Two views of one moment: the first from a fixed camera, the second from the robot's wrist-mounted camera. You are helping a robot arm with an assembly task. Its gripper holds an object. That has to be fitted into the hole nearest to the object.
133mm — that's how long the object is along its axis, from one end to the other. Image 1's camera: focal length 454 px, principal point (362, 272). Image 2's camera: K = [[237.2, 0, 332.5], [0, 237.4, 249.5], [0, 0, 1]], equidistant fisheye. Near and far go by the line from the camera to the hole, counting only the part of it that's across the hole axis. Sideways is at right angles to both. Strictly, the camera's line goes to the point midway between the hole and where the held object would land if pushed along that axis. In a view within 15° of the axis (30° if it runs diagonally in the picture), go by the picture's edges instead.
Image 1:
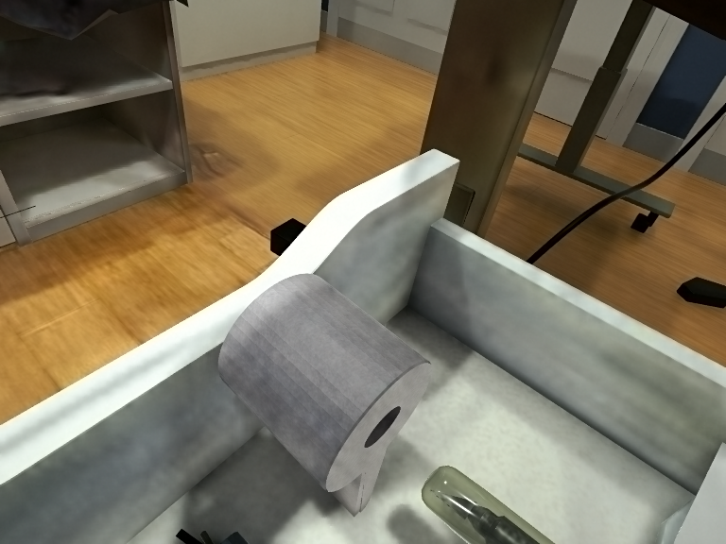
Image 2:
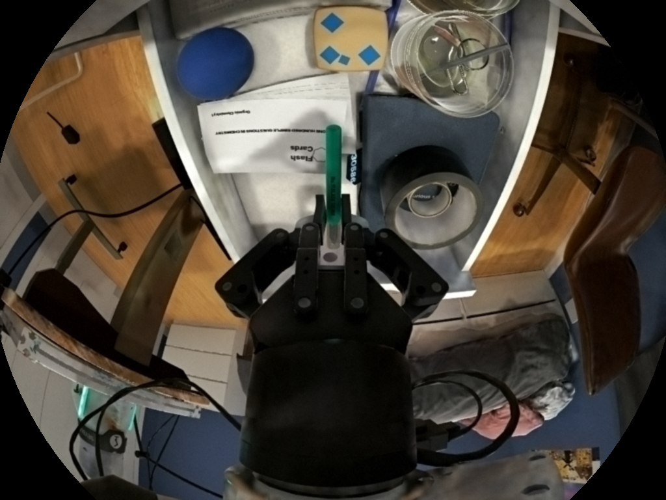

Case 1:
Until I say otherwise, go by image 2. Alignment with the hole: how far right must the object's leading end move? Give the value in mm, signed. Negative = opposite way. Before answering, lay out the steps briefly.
Leading end at (333, 248), hole at (330, 257)
Gap along the axis ≈ 18.9 mm
Pushed straight in, it lands at (333, 259)
Its miss has a component of 3.3 px right
Scale that way ≈ 0.92 px/mm
Offset = 3.3 / 0.92 = 3.6 mm
=> -3.6
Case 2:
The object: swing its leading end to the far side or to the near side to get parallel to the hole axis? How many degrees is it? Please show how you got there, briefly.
Leading end at (333, 248)
50 mm back along its center line: (333, 215)
If it were straight, that would be at (333, 210)
The difference has a component of 5.0 px to the near side
At about 0.75 px/mm, that's 5.0 / 0.75 = 6.7 mm
Its rear end leans asin(6.7 / 50) = 8° that way, so its leading end points to the far side
=> near side, 8 degrees
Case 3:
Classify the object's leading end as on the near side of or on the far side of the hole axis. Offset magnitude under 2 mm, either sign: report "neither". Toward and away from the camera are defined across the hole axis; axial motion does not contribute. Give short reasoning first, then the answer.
Image 2: leading end at (333, 248), hole at (330, 257)
Image 1: leading end at (429, 477), hole at (383, 426)
Let g be the gap along the axis, d the offset away from image 2's camera, and s the offset to the right in image 2
s ≈ 3.6 mm
In image 2 it looks 9.2 mm out along the axis: 0.63 g + 0.78 d - 0.01 s = 9.2
In image 1 it looks 17.3 mm out along the axis: 0.97 g + 0.2 d - 0.11 s = 17.3
Solving: g = 19.0 mm, d = -3.5 mm
=> near side
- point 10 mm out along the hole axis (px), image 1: (409, 450)
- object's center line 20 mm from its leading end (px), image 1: (497, 532)
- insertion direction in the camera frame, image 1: [-0.73, -0.52, 0.45]
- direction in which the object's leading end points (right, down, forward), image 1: [-0.73, -0.42, 0.53]
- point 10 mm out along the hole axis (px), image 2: (330, 251)
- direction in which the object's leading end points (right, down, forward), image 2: [0.00, 0.55, 0.84]
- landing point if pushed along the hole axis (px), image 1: (376, 428)
